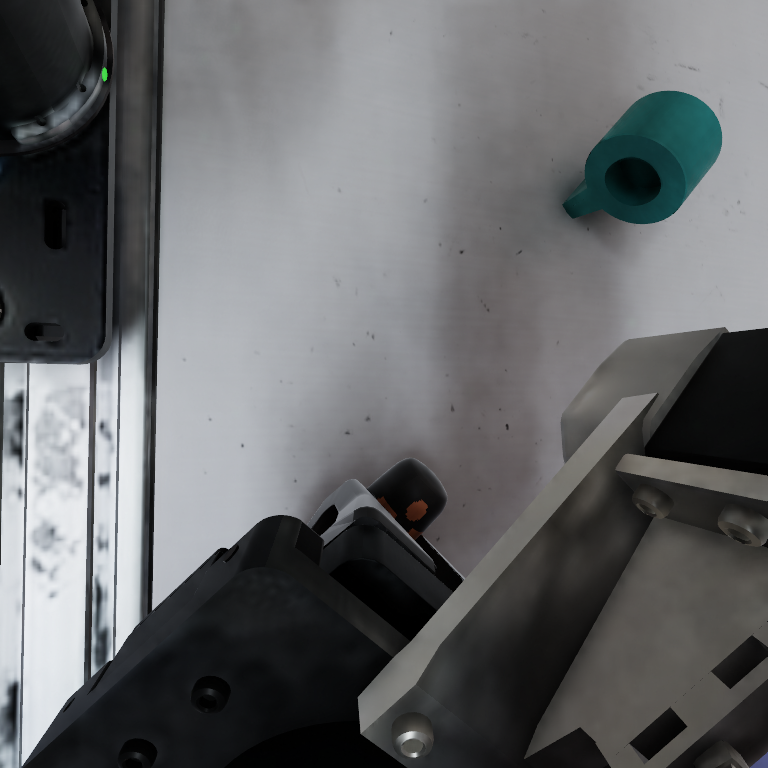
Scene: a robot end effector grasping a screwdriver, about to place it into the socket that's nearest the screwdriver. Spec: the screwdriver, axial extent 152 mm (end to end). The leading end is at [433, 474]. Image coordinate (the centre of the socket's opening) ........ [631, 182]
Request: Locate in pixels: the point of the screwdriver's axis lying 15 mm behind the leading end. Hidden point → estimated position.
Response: [401, 503]
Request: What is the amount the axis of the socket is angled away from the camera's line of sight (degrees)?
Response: 44.1 degrees
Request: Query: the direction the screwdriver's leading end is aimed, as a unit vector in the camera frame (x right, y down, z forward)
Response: [0.71, -0.69, -0.14]
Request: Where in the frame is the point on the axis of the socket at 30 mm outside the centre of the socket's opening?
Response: [595, 225]
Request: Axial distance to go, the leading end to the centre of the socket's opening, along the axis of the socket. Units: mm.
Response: 163.9 mm
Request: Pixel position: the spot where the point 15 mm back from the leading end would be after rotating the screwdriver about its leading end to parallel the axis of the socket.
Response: [405, 509]
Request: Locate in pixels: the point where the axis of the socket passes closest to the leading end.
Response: [402, 457]
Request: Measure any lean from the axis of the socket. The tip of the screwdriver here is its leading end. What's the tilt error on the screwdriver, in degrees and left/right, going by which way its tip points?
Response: 7.5° right
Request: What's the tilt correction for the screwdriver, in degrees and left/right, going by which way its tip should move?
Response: 7.5° left
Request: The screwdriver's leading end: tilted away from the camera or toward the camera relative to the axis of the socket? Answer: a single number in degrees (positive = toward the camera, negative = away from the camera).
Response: 20.1
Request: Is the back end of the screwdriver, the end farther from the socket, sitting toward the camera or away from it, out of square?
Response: Away from it
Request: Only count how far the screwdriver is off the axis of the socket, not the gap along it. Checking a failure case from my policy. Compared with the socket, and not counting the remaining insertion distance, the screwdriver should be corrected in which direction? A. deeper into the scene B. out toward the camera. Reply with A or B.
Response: A
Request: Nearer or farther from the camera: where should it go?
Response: farther
